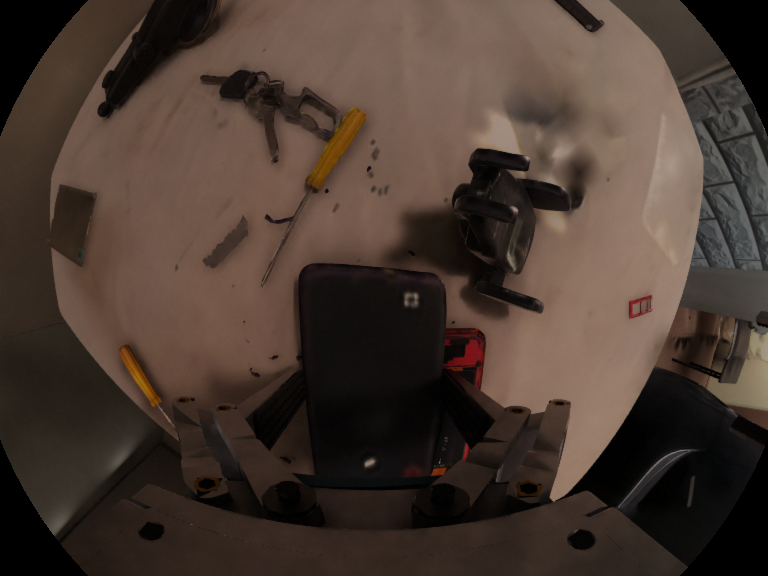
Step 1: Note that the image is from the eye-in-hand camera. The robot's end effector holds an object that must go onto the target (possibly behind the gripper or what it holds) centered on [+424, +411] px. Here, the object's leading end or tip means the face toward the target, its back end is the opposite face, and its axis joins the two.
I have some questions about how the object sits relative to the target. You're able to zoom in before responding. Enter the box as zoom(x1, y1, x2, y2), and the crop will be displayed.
zoom(180, 186, 570, 576)
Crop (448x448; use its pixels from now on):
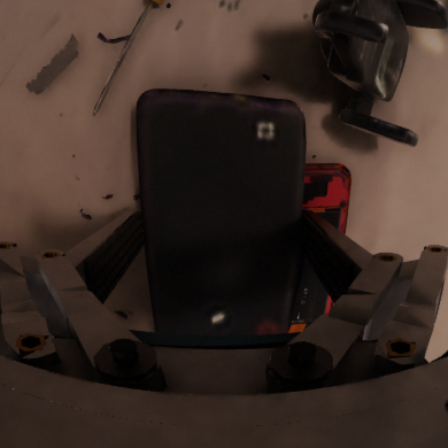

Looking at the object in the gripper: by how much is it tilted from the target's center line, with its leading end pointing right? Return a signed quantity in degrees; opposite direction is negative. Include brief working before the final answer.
Leading end at x=220, y=251
10 mm back along its center line: x=219, y=261
If it were straight, that would be at x=220, y=261
The difference has a component of 0.2 px left
At about 1.98 px/mm, that's 0.2 / 1.98 = 0.1 mm
Its back end leans asin(0.1 / 10) = 1° that way, so its leading end points right
=> 1

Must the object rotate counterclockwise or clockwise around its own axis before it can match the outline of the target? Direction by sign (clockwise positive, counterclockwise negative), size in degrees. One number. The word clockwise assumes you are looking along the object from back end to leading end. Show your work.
Across its leading end, its midline runs from x=142, y=248 to x=298, y=250
Matched to the target, that would run from x=143, y=248 to x=298, y=249
So it's rolled about 1° clockwise
=> -1

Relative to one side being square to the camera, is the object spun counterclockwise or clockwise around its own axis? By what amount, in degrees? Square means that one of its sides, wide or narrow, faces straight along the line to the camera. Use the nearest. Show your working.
Across its leading end, its midline runs from x=142, y=248 to x=298, y=250
Square to the camera, that would run from x=142, y=246 to x=297, y=252
So it's rolled about 1° counterclockwise
=> Counterclockwise, 1°

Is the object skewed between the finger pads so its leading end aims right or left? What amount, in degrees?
Hard to tell from this view: probably between 16° left and 51° right. I'd look again from closer, or from another side.

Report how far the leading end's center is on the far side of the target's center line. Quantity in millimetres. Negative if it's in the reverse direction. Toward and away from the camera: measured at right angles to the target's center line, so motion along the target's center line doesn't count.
-17.5

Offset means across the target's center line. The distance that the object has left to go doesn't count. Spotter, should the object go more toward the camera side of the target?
No

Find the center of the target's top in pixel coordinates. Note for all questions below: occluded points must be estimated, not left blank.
x=280, y=259

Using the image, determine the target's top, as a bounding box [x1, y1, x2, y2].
[215, 168, 350, 328]

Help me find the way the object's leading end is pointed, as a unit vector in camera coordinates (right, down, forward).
[-0.02, -0.10, 0.99]

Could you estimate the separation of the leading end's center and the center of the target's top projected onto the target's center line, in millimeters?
10.5 mm

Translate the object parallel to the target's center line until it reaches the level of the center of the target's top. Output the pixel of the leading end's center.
x=220, y=242

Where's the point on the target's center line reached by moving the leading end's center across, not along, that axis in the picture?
x=283, y=268
